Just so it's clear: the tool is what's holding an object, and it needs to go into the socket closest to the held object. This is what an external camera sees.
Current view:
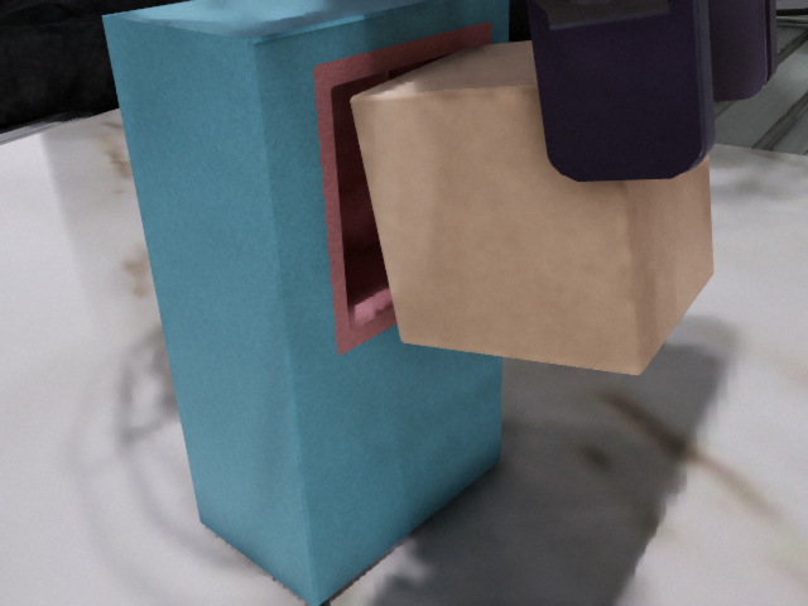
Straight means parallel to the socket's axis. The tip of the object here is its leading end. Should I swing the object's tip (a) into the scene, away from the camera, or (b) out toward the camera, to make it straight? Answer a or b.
a
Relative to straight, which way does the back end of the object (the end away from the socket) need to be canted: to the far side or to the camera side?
Camera side
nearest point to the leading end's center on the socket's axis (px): x=439, y=193
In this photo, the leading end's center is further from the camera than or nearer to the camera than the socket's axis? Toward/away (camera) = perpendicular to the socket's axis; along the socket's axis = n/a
nearer
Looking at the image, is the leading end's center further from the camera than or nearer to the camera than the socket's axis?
nearer
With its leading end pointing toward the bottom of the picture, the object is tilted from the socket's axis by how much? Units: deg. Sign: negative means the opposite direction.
12
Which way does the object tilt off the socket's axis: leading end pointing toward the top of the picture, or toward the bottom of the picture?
down
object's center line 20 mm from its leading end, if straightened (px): x=515, y=213
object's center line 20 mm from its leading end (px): x=522, y=191
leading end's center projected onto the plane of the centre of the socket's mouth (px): x=409, y=183
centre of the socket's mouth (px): x=415, y=186
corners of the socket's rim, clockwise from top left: x=330, y=86, x=479, y=45, x=478, y=261, x=349, y=331
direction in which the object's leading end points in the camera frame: [-0.81, -0.09, 0.58]
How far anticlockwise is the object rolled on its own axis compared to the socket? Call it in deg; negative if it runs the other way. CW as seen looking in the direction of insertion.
2
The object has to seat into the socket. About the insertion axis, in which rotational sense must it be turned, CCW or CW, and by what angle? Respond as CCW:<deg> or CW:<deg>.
CW:2
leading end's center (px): x=434, y=190
